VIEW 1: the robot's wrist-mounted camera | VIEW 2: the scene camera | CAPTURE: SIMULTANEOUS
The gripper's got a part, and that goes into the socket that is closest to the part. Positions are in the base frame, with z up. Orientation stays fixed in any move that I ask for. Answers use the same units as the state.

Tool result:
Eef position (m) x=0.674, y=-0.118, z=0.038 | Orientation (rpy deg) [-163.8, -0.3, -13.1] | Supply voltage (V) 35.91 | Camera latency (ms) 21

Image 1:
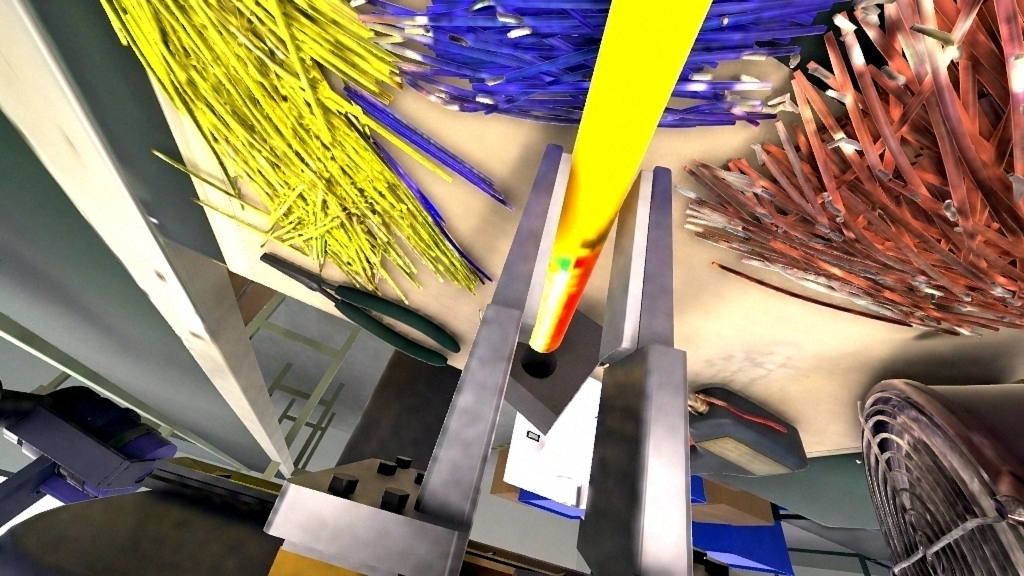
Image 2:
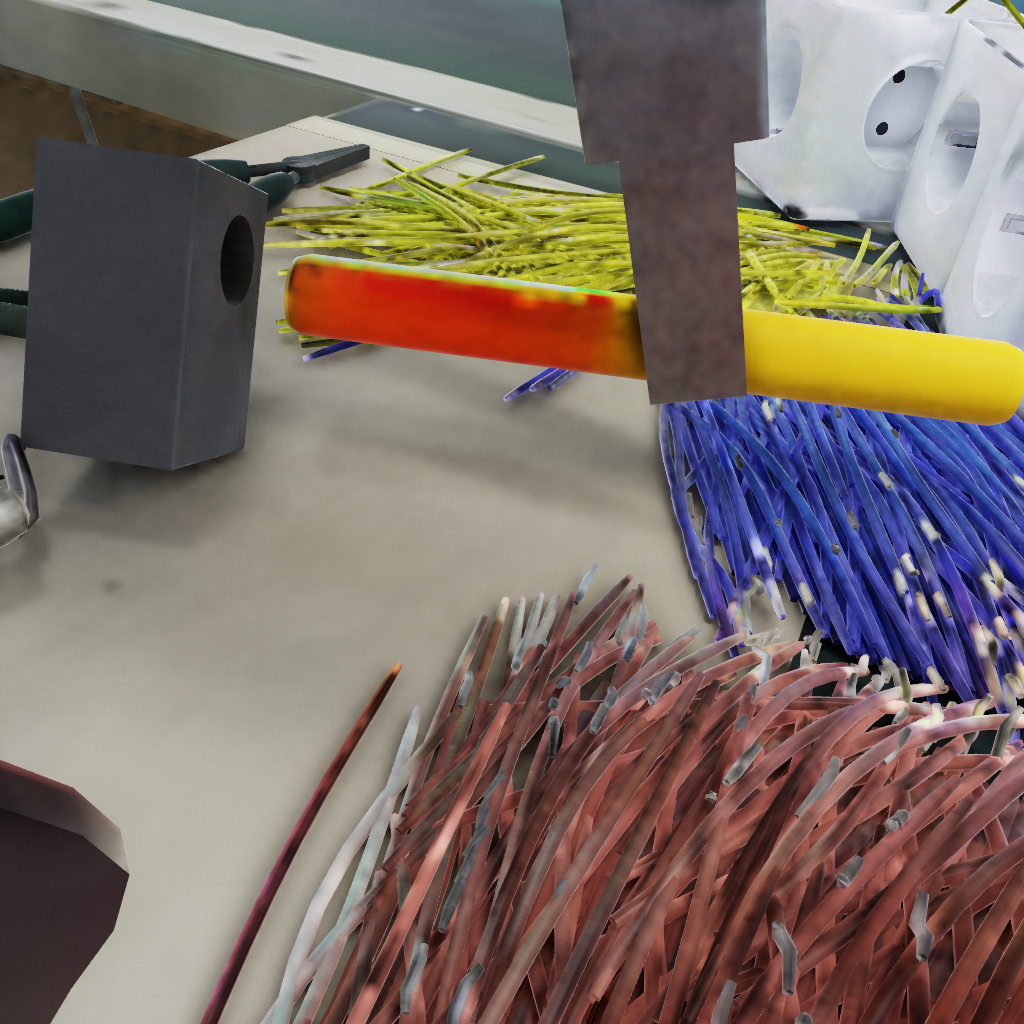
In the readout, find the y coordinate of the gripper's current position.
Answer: -0.118
